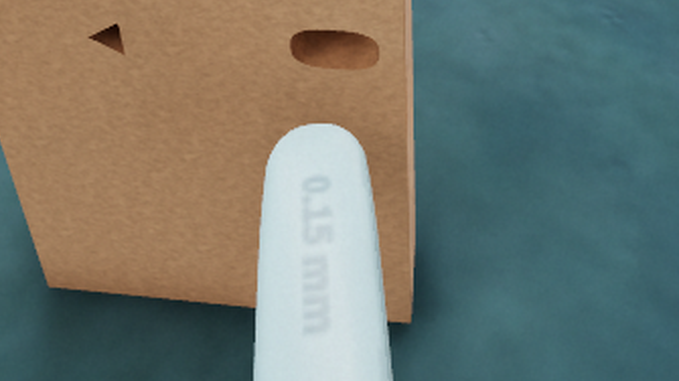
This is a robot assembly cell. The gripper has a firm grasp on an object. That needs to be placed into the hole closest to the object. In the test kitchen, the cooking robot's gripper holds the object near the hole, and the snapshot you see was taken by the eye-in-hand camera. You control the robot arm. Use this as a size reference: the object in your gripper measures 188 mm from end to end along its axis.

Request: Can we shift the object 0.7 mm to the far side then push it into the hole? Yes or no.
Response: No. That move goes the wrong way. Swing the object's back end 10° left, pivoting on its leading end. Move the object 0.7 mm to the near side. Then push it straight in.
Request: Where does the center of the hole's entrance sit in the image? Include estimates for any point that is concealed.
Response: (334, 50)
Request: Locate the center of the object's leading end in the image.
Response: (316, 126)
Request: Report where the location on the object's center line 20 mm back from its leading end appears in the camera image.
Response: (316, 256)
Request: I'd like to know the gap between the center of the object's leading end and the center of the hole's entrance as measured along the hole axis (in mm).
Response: 16.2
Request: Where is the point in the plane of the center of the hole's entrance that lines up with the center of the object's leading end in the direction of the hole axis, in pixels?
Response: (332, 52)
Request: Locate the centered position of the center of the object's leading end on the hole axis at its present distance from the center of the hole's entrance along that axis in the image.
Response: (318, 124)
